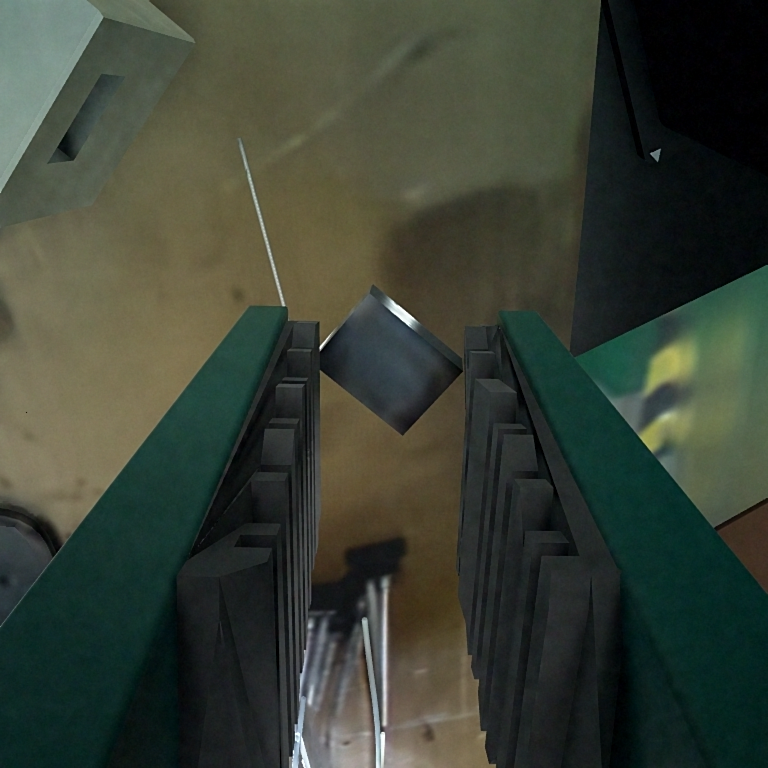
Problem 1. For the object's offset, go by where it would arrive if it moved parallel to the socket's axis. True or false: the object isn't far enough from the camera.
True

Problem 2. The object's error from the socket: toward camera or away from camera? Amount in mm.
Toward camera, 5.1 mm.
